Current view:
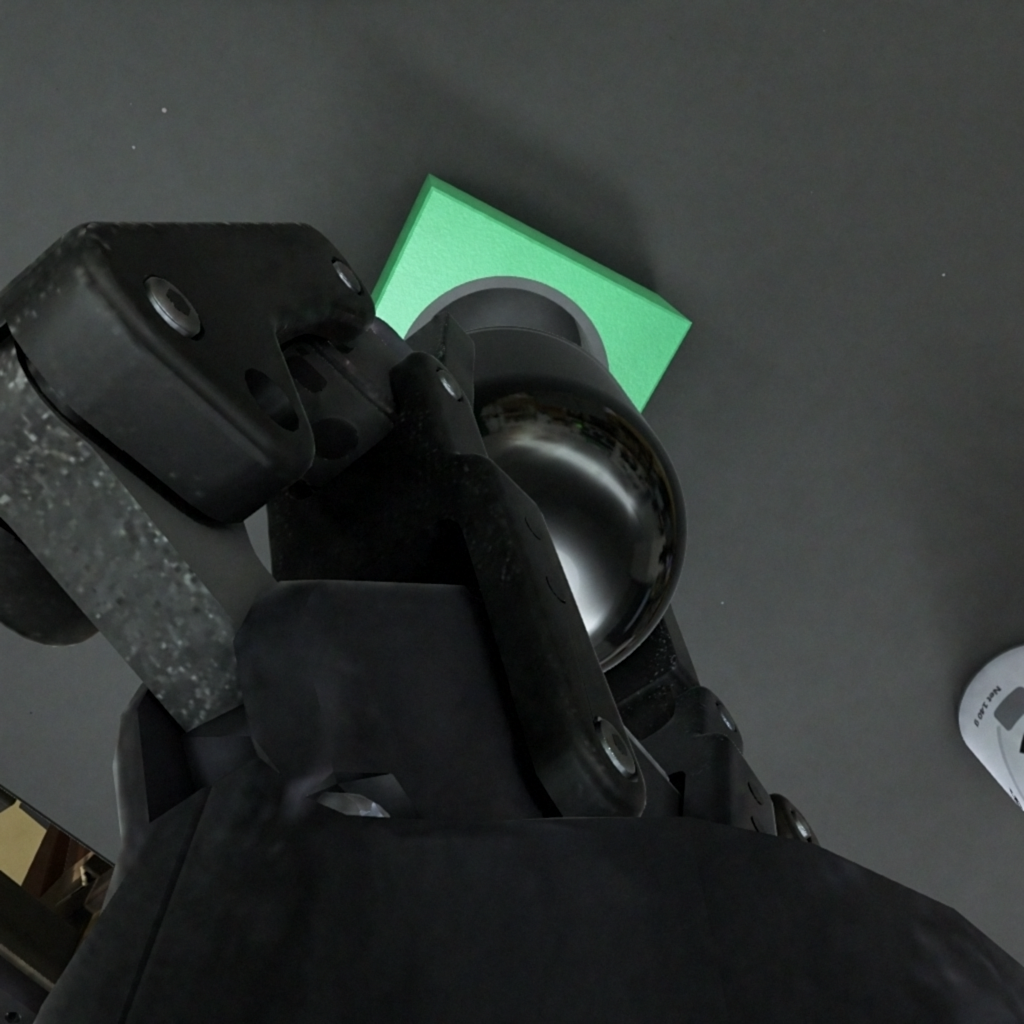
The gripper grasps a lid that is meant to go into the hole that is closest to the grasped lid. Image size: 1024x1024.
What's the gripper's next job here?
Shift the lid 8.0 mm to the right and 10.6 mm toward the bottom of the picture. Then push it straight in.
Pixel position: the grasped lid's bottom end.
(502, 465)
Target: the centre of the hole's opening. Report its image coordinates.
(502, 385)
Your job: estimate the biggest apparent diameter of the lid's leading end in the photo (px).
282 px
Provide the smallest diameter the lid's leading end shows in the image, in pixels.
264 px
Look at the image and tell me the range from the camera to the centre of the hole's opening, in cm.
29.9 cm
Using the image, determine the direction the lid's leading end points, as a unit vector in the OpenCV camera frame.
[-0.10, -0.37, 0.93]
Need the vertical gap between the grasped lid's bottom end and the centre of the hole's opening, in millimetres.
97.6 mm
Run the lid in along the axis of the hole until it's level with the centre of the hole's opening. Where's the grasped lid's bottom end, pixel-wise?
(472, 348)
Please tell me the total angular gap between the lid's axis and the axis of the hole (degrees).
1 deg
